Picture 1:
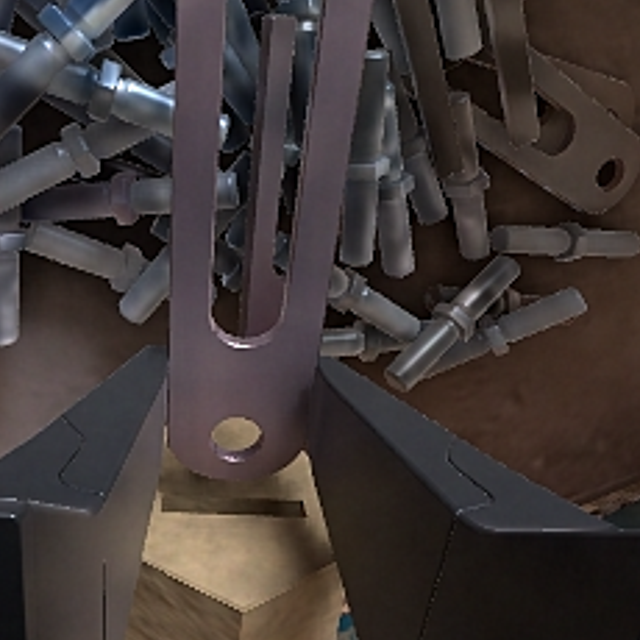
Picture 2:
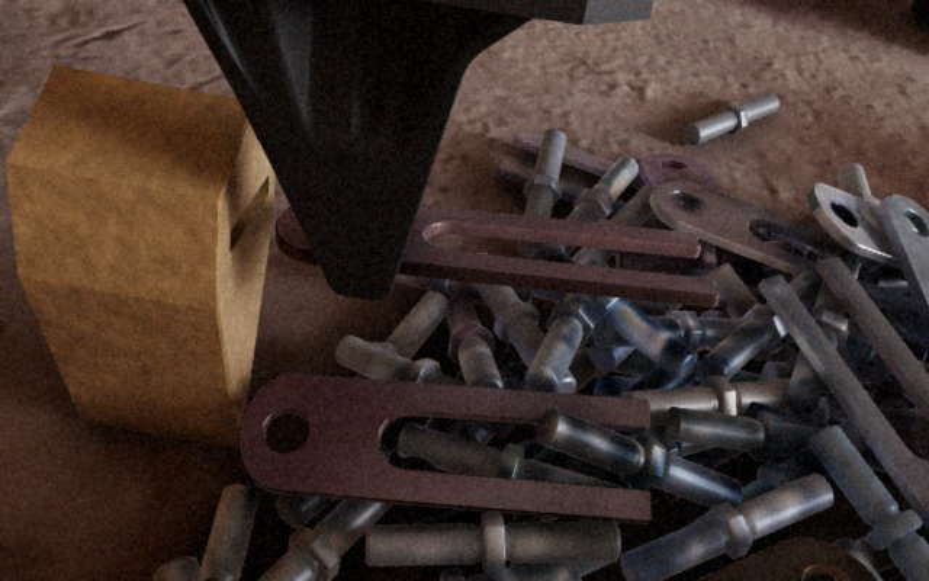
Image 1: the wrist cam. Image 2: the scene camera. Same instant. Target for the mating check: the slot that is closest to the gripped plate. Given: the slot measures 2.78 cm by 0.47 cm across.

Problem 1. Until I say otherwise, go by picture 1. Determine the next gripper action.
Swing the gripped plate's back end 4 degrees away from the camera, pivoting on its leading end. Shift the gripped plate 0.7 mm right and 1.9 mm toward the camera. Then push it straight in.
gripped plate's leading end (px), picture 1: (232, 476)
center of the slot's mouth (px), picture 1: (233, 506)
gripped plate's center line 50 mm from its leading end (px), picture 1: (253, 230)
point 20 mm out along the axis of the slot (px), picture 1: (241, 416)
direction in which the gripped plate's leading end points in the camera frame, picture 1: [-0.05, 0.91, 0.40]
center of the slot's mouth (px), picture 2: (250, 211)
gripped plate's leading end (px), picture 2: (277, 223)
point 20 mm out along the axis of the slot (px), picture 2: (349, 228)
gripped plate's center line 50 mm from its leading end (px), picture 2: (523, 249)
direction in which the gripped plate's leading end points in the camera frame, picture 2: [-0.99, -0.10, 0.00]
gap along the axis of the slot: 5.4 mm
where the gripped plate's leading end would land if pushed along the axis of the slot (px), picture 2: (251, 218)
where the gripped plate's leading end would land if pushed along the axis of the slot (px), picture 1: (230, 499)
